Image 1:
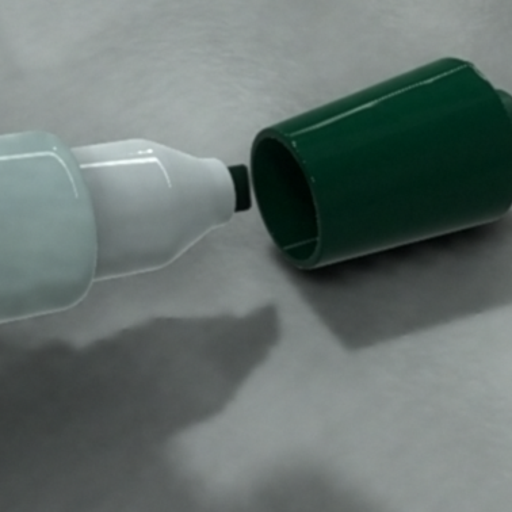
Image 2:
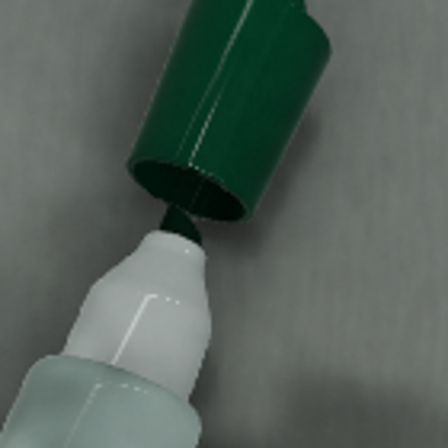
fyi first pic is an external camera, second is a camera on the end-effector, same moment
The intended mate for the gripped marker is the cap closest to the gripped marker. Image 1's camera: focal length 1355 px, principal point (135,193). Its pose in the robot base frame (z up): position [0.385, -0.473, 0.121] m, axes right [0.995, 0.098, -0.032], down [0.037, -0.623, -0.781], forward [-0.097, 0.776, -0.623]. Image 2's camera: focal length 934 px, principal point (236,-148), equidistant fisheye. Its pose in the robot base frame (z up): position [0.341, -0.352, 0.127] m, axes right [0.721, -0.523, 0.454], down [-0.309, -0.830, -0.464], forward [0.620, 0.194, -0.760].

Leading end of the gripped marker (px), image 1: (255,184)
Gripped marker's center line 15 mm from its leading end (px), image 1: (123,206)
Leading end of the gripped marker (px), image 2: (180,209)

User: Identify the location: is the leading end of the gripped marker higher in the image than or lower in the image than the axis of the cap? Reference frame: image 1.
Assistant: Higher
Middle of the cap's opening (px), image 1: (284,199)
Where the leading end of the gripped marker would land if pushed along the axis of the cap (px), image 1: (281,175)
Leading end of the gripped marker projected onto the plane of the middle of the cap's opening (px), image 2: (191,185)
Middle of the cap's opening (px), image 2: (188,192)
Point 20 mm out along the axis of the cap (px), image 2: (115,351)
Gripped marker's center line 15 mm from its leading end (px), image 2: (133,329)
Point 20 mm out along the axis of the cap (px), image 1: (109,256)

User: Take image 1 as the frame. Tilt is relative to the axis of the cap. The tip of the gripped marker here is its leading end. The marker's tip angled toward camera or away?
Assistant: away

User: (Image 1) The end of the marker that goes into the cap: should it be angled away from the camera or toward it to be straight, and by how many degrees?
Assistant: Toward the camera, 6°
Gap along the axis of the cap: 3.1 mm
